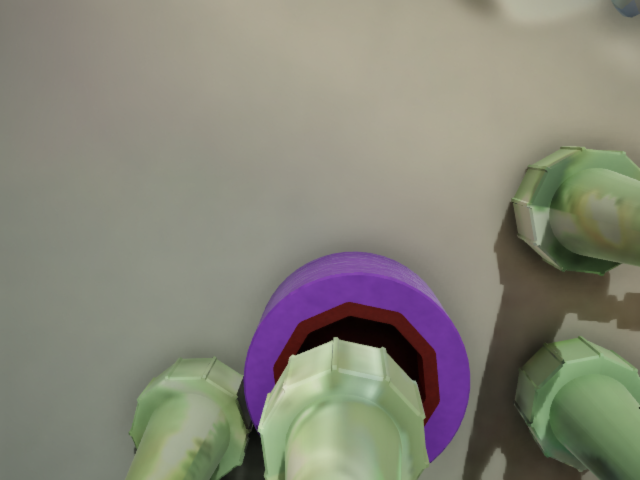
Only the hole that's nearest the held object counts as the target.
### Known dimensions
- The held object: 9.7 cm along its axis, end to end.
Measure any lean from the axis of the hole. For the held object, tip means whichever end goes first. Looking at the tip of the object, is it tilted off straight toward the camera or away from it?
Toward
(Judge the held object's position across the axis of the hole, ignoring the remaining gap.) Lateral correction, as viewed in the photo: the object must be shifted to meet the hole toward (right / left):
Right
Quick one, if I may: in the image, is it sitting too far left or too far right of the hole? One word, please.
left
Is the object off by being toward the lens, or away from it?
Toward the lens, 1.7 mm.
